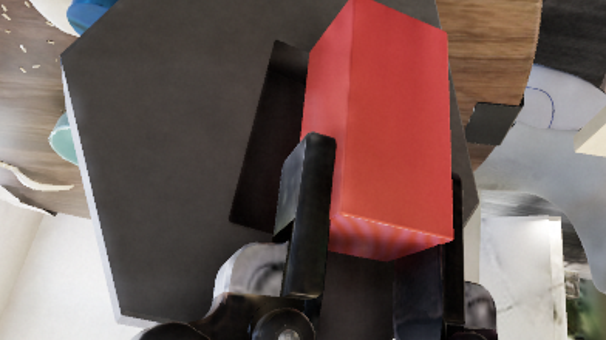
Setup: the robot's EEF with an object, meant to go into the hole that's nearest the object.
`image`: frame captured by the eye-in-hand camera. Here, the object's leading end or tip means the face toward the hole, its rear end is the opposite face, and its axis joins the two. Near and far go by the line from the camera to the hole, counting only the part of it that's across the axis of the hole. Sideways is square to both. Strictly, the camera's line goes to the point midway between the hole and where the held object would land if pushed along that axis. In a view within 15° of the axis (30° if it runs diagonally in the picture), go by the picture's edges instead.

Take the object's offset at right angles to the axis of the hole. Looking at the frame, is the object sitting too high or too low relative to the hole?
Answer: Too low
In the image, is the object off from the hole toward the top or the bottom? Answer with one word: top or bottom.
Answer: bottom
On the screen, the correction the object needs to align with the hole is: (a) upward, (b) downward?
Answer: (a) upward
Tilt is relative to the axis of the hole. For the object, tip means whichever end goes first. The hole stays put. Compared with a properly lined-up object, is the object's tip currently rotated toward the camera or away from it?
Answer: The tip is rotated 2° toward the camera.
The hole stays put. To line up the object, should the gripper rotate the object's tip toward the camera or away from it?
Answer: Rotate the tip 2° away from the camera.
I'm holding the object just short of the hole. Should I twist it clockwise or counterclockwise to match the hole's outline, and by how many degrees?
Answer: Clockwise, 5 degrees.
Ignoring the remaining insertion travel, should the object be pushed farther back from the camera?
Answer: No.
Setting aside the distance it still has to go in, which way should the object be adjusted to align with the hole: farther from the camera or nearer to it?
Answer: Nearer
